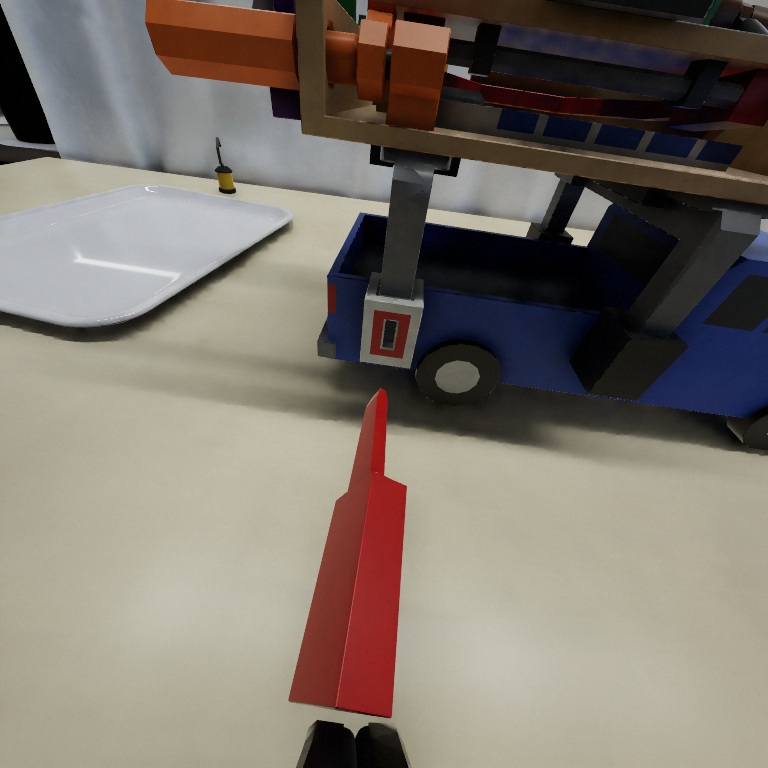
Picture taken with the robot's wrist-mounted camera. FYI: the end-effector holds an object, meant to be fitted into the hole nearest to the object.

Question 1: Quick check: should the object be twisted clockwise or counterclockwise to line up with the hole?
counterclockwise

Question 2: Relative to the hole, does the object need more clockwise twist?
No.

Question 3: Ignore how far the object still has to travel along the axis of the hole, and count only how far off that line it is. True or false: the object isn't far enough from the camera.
False
